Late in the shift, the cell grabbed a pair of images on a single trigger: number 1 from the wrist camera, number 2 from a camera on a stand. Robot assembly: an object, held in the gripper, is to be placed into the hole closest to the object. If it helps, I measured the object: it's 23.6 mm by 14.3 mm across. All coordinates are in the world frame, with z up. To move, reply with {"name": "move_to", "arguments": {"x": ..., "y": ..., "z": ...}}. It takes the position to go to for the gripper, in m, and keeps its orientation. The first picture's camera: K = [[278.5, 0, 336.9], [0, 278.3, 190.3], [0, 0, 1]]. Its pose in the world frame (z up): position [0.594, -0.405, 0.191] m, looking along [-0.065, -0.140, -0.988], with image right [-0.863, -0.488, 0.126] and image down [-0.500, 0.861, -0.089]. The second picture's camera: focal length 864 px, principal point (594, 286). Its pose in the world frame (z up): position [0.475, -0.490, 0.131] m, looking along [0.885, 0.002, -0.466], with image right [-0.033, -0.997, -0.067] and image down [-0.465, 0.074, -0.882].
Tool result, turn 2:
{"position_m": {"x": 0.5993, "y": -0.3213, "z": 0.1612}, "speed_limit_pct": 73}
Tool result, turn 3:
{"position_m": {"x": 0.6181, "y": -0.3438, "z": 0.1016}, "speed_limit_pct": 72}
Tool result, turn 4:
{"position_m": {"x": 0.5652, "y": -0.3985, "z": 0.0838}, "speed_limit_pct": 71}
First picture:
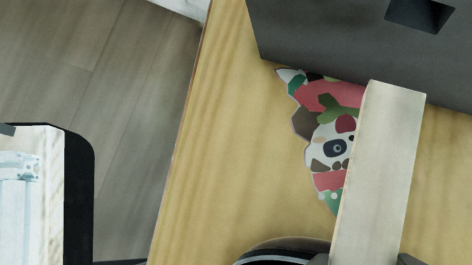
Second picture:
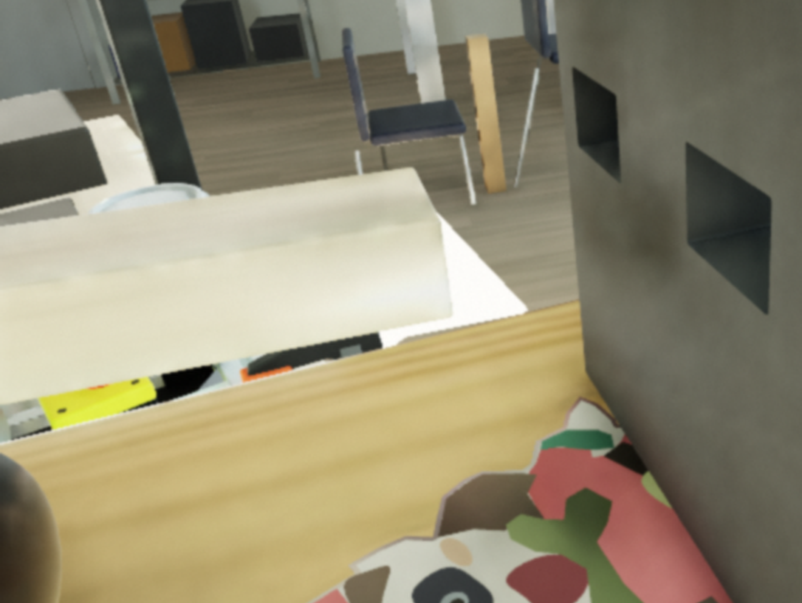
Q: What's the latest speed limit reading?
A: 71%
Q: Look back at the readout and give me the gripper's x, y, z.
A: {"x": 0.5652, "y": -0.3985, "z": 0.0838}
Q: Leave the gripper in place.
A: {"name": "move_to", "arguments": {"x": 0.5652, "y": -0.3985, "z": 0.0838}}
